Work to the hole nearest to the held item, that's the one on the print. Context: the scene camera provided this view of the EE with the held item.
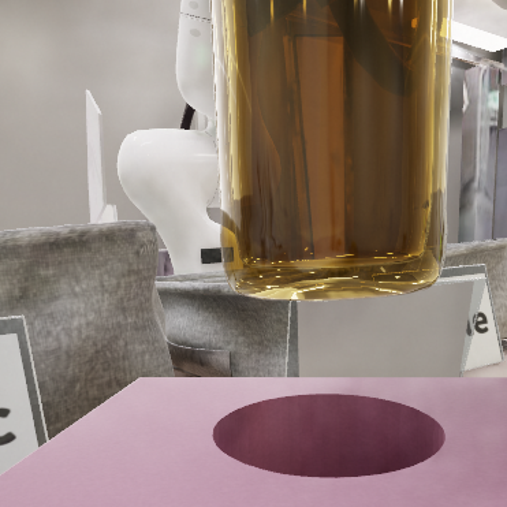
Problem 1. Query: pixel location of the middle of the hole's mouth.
(324, 426)
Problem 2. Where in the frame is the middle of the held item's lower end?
(330, 291)
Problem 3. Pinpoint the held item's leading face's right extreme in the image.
(432, 288)
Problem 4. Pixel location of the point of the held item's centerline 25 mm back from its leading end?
(329, 186)
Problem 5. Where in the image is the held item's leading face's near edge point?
(331, 303)
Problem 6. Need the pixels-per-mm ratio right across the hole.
3.9
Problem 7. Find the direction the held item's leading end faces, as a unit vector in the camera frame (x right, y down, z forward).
[0.04, 0.98, 0.20]
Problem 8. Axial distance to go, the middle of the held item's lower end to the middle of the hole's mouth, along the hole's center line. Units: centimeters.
3.49 cm
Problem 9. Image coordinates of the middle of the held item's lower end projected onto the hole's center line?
(322, 292)
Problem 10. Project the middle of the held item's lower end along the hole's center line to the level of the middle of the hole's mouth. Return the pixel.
(332, 424)
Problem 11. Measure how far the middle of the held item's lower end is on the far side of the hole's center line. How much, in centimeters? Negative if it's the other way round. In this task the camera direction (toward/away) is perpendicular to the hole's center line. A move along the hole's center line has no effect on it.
0.17
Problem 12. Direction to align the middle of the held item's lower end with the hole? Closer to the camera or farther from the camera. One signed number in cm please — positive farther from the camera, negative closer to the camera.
-0.17
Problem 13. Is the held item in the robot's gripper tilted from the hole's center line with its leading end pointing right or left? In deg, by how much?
0°
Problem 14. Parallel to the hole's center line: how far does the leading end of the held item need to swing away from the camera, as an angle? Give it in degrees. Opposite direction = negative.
0
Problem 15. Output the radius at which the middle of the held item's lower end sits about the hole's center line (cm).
0.25
